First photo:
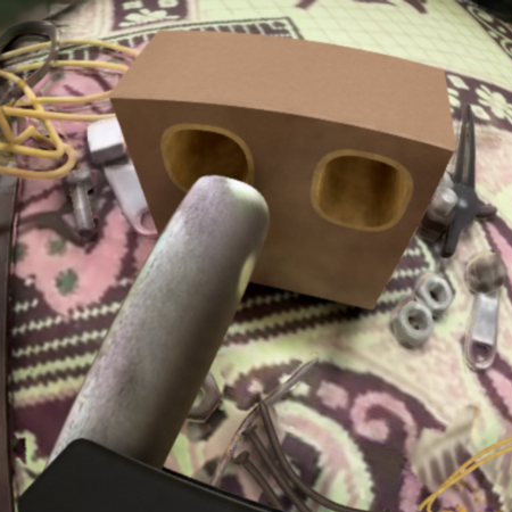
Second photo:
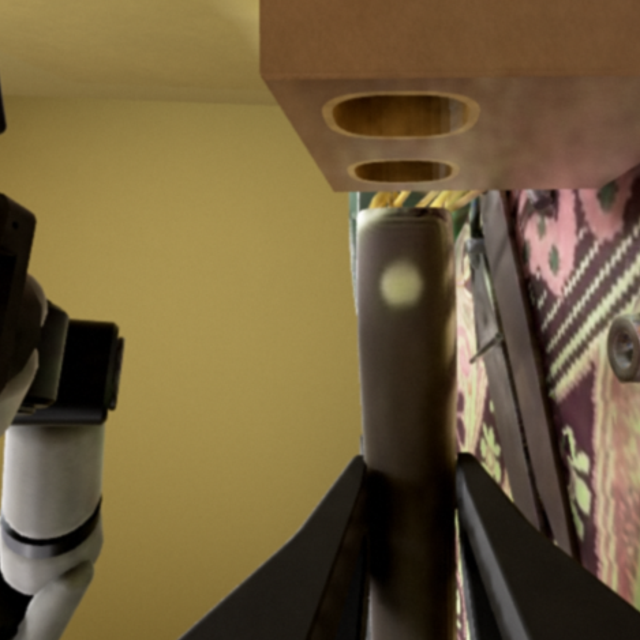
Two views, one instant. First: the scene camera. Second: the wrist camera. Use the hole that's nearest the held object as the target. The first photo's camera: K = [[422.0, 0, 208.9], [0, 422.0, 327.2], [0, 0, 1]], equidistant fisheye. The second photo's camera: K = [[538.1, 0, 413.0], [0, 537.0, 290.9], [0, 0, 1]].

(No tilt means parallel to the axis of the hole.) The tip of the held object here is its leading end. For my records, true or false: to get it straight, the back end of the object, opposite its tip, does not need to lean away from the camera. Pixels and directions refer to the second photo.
True
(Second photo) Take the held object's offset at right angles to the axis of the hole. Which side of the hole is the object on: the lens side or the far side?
the lens side
